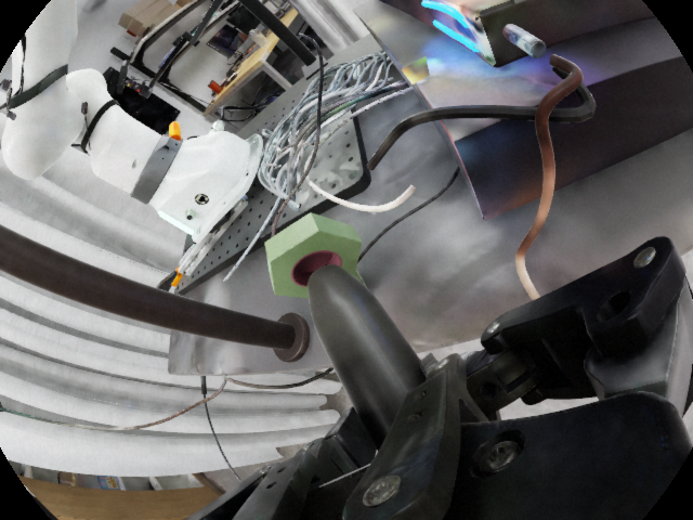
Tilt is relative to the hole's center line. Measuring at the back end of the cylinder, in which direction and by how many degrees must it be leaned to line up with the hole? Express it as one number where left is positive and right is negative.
+5°
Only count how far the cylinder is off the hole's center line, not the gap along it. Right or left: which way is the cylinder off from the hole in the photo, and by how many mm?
Right, 2.9 mm
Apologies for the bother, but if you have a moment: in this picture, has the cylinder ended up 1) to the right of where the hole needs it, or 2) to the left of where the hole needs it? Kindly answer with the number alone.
1
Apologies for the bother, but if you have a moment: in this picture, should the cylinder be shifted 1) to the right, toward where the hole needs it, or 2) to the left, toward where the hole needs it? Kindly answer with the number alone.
2
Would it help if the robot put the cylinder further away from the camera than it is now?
Yes
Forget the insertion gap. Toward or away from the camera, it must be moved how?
Away from the camera
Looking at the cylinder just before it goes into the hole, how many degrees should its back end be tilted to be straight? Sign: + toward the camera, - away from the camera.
-4°
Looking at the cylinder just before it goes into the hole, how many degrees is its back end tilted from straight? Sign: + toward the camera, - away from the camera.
+4°
